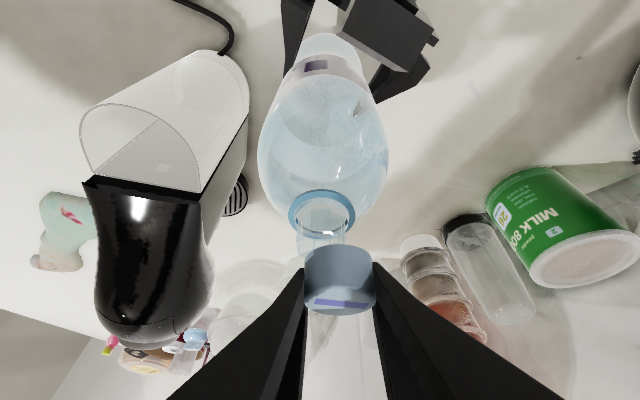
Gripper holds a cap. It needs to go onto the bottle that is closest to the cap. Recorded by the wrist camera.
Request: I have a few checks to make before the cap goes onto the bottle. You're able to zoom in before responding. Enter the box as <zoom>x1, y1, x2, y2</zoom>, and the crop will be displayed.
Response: <zoom>260, 180, 410, 330</zoom>
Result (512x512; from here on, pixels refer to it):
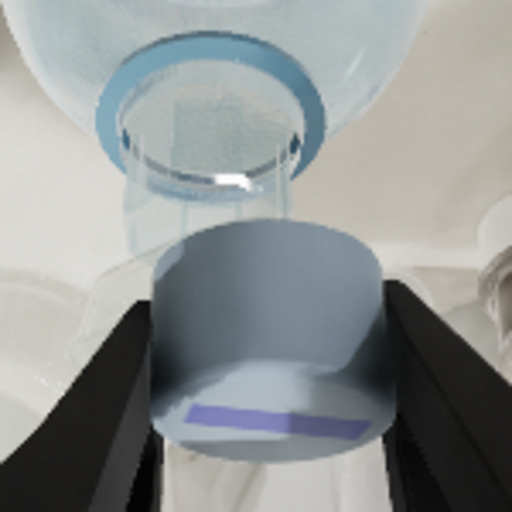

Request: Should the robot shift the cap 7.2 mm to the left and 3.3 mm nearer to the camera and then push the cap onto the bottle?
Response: Not yet. Swing the cap's back end 6 deg nearer to the camera, pivoting on its leading end. Then make that move, and slide it straight on.

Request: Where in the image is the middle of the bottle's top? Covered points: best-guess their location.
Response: (208, 232)

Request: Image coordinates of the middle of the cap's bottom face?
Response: (266, 282)

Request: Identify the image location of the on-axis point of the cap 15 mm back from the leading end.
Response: (271, 402)

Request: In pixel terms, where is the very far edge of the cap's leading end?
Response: (264, 335)

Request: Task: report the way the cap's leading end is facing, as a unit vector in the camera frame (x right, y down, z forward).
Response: [0.01, -0.73, 0.68]

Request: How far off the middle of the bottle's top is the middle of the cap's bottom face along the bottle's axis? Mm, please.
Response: 5.3 mm

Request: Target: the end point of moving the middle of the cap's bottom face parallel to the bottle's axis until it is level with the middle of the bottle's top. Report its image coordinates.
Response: (265, 248)

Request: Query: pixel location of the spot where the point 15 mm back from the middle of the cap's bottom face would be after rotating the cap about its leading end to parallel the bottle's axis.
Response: (271, 395)
